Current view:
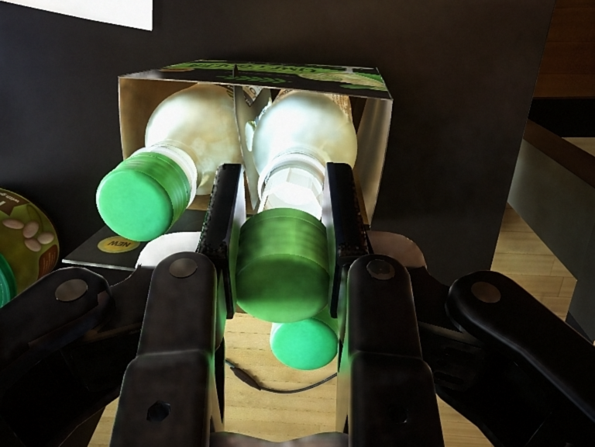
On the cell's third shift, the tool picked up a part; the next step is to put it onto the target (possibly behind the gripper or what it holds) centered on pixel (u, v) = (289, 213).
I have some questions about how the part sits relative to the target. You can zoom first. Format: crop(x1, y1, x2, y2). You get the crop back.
crop(200, 130, 390, 320)
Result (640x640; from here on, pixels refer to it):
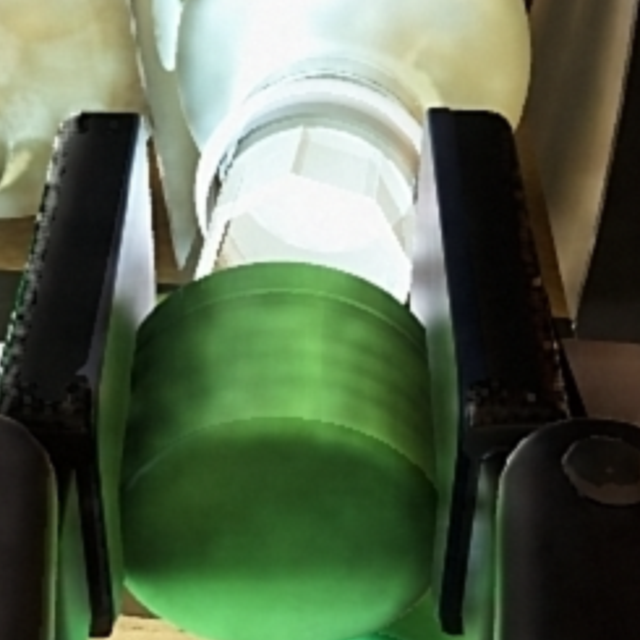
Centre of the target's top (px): (302, 279)
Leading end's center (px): (282, 387)
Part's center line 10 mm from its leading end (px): (280, 476)
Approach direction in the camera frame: [0.08, -0.44, 0.89]
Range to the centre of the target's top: 13.6 cm
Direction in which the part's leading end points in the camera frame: [-0.01, -0.63, 0.77]
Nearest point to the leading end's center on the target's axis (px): (279, 383)
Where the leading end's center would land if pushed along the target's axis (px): (305, 283)
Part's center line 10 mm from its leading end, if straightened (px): (268, 452)
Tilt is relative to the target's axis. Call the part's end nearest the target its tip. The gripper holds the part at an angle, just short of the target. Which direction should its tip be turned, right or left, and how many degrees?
Right, 8 degrees
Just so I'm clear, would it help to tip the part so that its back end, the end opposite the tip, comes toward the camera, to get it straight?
Yes
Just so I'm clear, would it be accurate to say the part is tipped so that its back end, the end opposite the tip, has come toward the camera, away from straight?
No
